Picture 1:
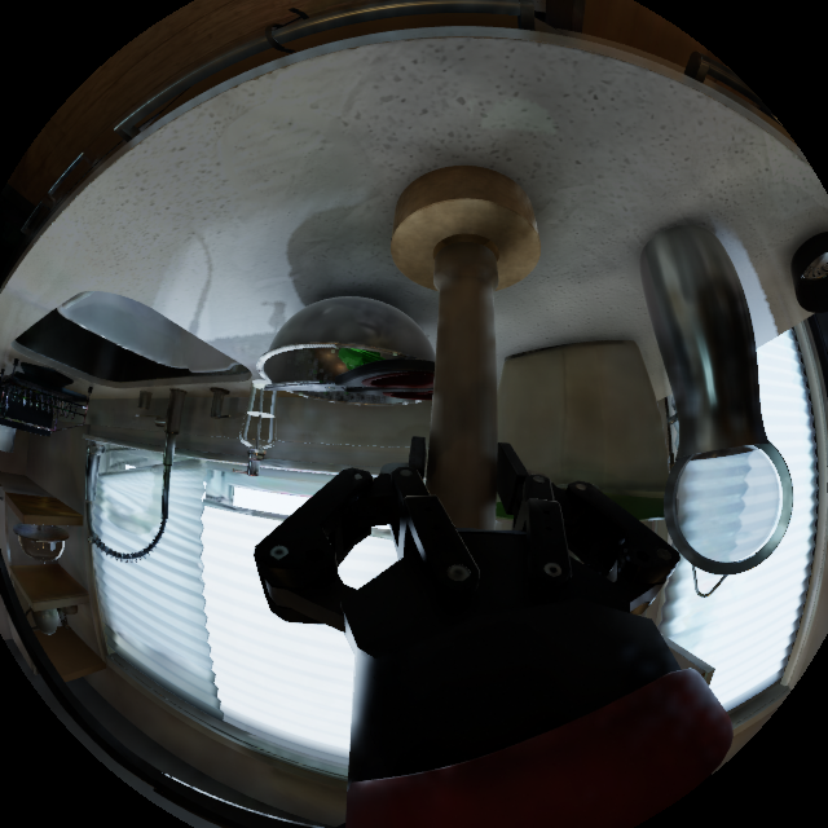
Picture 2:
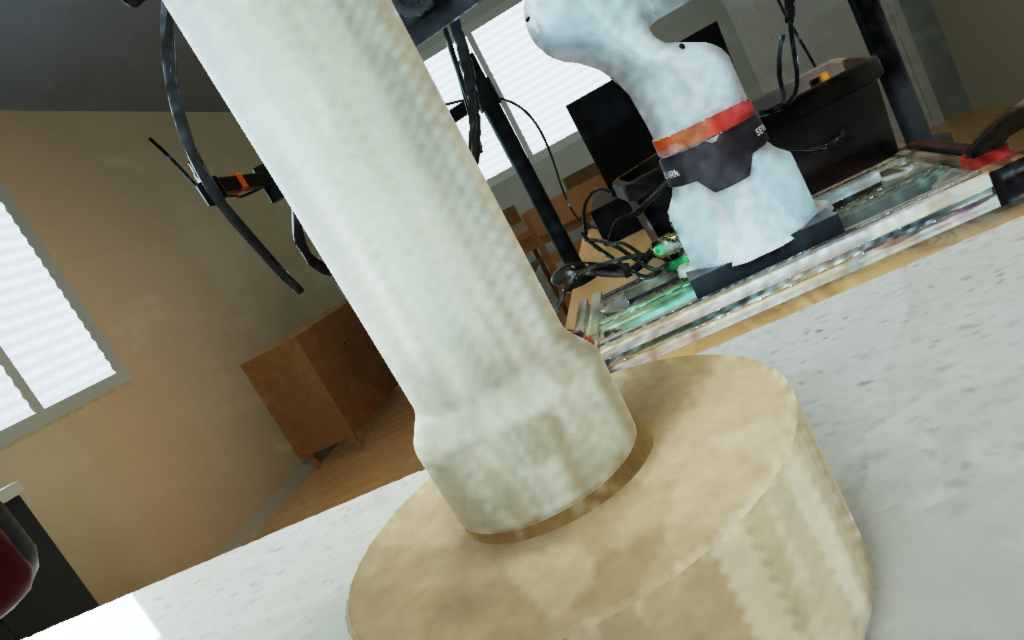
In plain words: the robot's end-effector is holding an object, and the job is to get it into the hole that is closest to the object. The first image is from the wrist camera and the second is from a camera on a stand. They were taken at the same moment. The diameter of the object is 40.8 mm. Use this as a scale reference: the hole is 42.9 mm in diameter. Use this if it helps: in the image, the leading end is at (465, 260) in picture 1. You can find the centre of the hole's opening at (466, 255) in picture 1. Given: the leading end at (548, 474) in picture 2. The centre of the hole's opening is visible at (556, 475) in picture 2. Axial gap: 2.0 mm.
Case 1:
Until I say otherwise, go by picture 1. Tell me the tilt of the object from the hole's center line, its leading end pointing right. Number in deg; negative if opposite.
+1

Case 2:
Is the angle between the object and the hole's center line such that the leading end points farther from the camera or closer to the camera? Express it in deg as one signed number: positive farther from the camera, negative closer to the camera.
+1

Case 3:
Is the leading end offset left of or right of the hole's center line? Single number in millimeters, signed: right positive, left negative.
0

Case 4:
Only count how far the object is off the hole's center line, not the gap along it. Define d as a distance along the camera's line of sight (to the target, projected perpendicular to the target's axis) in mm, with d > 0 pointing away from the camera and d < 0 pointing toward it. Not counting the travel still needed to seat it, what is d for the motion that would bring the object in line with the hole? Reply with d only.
-3

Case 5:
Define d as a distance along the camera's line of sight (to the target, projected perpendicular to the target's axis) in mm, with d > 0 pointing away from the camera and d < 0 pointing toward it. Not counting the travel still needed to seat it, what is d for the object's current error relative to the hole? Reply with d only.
3
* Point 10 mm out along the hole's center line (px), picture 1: (466, 267)
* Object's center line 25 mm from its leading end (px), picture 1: (466, 290)
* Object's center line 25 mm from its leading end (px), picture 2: (488, 367)
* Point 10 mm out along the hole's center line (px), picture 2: (533, 434)
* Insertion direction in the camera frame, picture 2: [0.47, 0.87, 0.18]
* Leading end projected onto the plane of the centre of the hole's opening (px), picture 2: (553, 482)
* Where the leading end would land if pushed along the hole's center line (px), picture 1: (465, 258)
